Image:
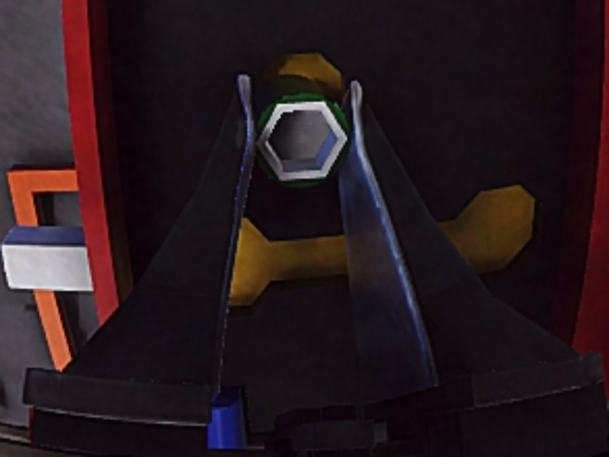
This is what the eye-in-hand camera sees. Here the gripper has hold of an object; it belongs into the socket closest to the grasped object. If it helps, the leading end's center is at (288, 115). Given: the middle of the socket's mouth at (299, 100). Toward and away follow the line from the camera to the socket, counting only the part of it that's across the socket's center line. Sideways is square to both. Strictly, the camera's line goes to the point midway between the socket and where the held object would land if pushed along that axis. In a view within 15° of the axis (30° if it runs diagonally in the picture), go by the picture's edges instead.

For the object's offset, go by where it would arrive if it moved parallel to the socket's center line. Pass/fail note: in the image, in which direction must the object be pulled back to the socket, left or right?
Right
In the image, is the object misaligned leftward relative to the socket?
Yes
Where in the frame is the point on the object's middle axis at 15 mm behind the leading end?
(296, 130)
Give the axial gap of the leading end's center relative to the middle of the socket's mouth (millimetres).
1 mm
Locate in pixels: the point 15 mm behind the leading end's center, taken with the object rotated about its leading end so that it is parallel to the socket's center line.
(296, 131)
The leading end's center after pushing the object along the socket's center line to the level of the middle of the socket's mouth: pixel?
(287, 115)
